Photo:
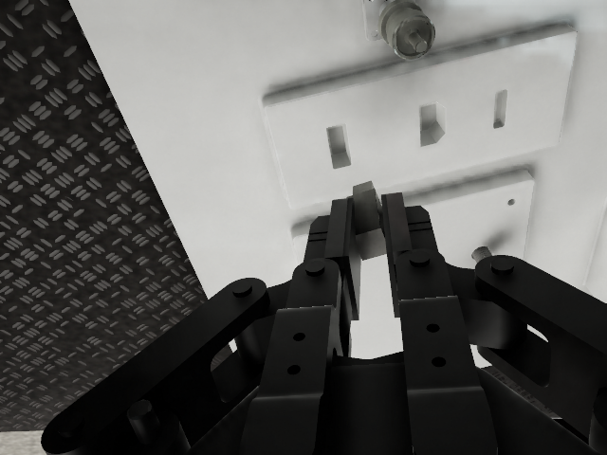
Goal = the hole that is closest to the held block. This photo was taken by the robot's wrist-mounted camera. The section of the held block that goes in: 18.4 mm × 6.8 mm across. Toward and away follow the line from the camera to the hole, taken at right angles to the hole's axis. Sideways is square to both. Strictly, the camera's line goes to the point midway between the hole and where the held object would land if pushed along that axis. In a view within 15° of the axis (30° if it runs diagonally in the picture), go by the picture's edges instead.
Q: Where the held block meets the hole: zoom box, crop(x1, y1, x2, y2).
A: crop(240, 90, 450, 300)
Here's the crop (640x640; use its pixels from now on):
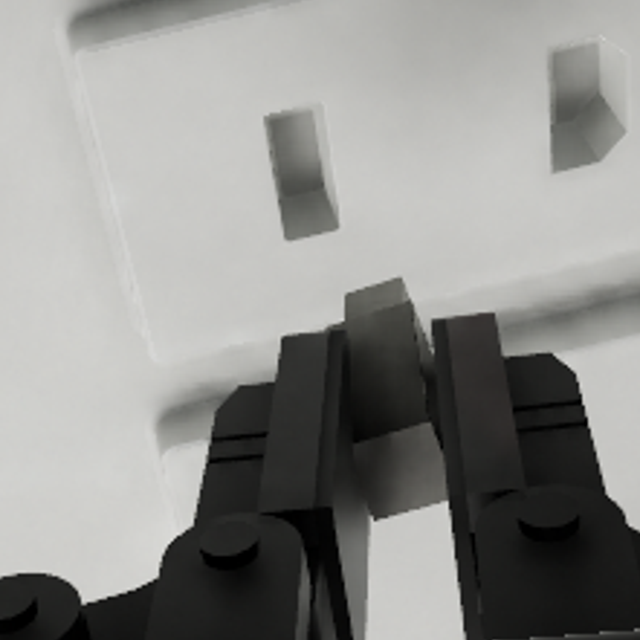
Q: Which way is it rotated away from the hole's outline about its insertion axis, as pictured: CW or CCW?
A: CCW
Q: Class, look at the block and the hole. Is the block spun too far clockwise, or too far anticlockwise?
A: anticlockwise
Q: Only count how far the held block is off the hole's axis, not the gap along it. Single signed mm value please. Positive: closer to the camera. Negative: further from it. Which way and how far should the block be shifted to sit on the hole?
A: 7
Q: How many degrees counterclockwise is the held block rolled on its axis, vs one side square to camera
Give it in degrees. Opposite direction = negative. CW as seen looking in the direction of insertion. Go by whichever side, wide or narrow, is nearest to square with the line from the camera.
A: 18
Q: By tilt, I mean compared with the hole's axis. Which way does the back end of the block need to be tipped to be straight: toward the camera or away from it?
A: The back end needs to be tipped away from the camera.
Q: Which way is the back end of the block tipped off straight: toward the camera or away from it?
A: The back end is tipped toward the camera.
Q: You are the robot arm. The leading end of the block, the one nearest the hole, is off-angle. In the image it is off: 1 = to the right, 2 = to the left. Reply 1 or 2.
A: 1
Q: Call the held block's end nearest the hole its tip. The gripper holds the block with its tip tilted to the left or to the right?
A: The tip is tilted to the right.
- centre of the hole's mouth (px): (303, 174)
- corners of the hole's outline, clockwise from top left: (263, 116), (323, 102), (341, 229), (285, 242)
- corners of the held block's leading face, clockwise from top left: (344, 294), (401, 275), (452, 408), (397, 424)
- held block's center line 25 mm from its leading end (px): (401, 469)
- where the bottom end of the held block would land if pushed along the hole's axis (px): (340, 206)
